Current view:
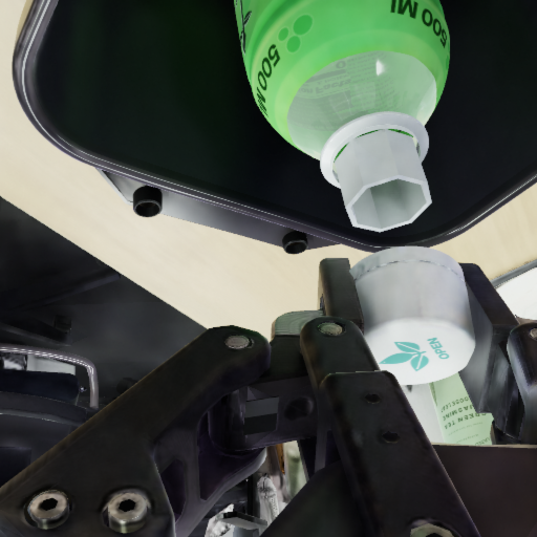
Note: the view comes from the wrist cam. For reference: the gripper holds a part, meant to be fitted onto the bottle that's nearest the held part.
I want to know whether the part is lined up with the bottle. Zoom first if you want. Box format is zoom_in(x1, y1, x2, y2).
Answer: zoom_in(207, 110, 537, 440)
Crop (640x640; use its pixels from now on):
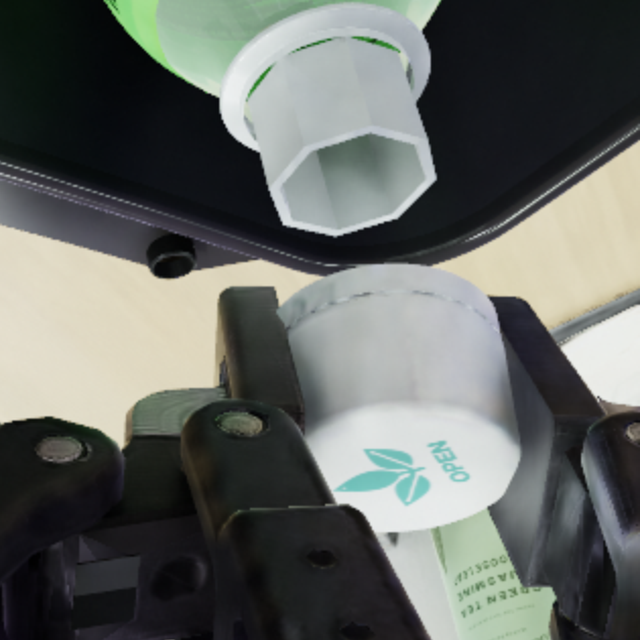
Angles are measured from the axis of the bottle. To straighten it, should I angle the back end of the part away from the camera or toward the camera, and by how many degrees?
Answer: Away from the camera, 7 degrees
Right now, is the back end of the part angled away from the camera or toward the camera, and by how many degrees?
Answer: Toward the camera, 7 degrees
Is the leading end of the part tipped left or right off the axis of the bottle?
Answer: right
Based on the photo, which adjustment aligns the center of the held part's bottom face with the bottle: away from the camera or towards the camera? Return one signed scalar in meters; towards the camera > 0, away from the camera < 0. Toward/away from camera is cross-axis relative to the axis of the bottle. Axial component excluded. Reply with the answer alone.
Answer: -0.0036
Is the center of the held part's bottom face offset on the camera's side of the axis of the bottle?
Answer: yes
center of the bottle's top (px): [353, 184]
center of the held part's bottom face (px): [378, 336]
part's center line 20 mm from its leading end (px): [395, 470]
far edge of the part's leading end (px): [395, 399]
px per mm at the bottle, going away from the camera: 4.2
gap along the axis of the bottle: 0.0272 m
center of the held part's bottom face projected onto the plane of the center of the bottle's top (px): [333, 174]
